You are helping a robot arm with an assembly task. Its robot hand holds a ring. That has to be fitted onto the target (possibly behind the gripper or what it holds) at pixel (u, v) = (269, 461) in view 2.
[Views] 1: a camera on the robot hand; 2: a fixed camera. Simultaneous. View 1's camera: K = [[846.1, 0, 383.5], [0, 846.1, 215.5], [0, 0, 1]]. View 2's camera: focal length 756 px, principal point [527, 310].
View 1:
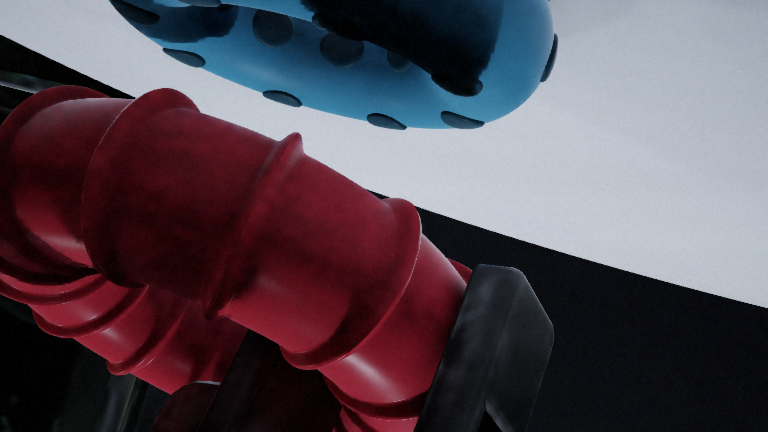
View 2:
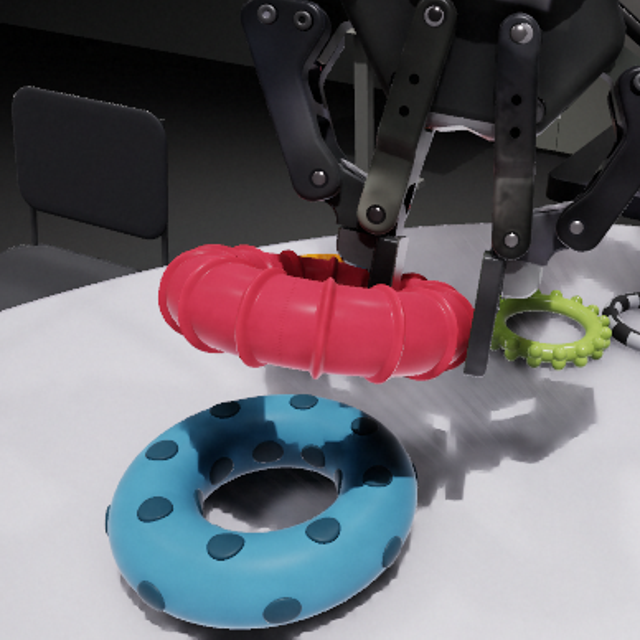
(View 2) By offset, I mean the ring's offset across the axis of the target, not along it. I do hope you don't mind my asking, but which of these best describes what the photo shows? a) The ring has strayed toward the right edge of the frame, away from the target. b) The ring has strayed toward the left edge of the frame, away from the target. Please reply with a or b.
a

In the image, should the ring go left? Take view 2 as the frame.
Yes

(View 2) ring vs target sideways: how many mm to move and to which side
17.4 mm, left

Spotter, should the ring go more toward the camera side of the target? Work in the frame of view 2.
Yes

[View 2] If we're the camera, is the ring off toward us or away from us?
away from us

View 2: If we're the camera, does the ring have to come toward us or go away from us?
toward us

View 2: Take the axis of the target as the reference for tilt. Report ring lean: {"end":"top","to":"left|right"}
{"end":"top","to":"right"}

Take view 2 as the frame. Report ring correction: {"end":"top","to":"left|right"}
{"end":"top","to":"left"}

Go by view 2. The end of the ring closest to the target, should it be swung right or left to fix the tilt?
It should be swung right.

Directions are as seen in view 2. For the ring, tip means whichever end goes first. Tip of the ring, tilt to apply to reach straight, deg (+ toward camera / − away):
-20°
